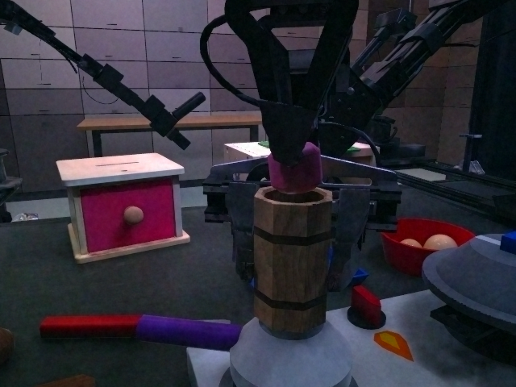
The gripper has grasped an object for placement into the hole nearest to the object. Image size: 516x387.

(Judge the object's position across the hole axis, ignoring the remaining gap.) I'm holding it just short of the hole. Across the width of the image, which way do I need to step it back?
To the left.
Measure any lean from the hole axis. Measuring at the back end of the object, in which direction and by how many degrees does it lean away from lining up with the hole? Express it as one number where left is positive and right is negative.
+7°
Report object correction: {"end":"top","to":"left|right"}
{"end":"top","to":"right"}
